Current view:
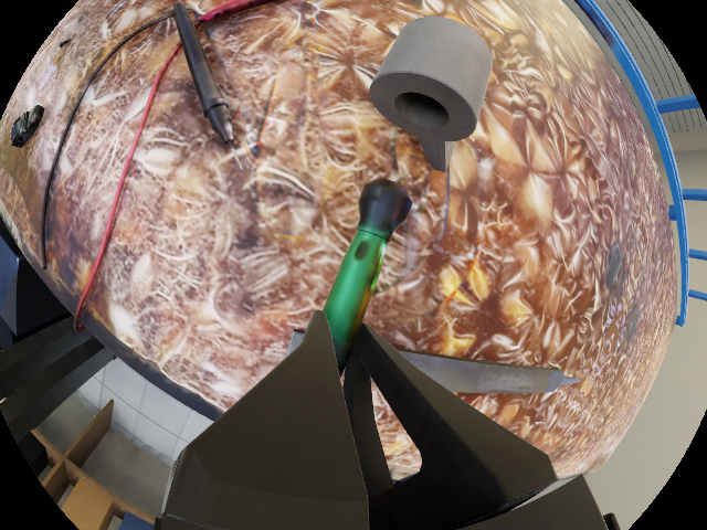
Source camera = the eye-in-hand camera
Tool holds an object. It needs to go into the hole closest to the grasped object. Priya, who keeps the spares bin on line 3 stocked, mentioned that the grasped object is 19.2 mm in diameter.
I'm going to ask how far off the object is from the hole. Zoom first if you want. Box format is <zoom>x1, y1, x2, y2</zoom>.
<zoom>190, 0, 580, 390</zoom>
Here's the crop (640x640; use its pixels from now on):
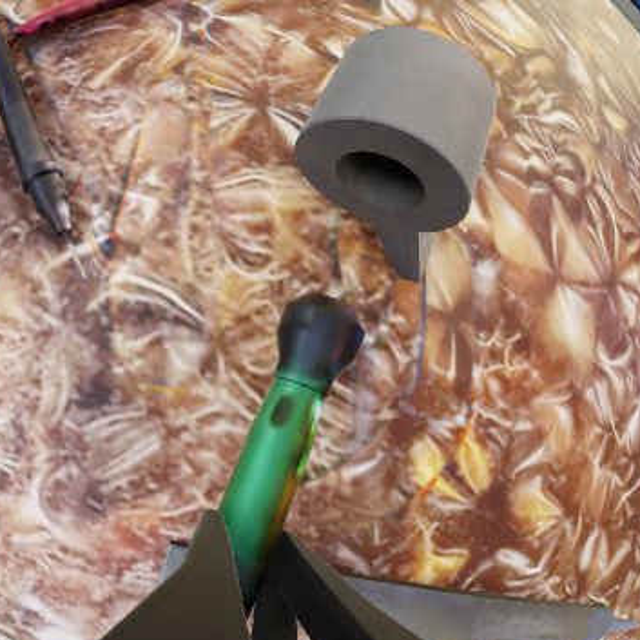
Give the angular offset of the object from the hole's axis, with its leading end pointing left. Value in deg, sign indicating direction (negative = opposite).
2
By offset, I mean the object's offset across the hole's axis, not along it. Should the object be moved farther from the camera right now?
No
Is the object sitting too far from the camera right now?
Yes
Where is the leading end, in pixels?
(330, 305)
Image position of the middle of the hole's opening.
(379, 182)
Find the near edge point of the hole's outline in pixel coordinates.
(389, 157)
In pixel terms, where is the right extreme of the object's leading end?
(362, 318)
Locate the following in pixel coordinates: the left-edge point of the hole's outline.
(335, 165)
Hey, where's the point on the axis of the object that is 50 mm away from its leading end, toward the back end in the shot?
(252, 514)
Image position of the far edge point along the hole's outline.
(371, 203)
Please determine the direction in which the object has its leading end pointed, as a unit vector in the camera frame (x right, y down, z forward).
[0.35, -0.94, -0.04]
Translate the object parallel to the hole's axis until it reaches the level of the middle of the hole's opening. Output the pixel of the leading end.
(376, 192)
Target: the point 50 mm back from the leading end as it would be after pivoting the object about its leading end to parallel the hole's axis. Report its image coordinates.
(245, 511)
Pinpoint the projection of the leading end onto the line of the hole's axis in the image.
(331, 299)
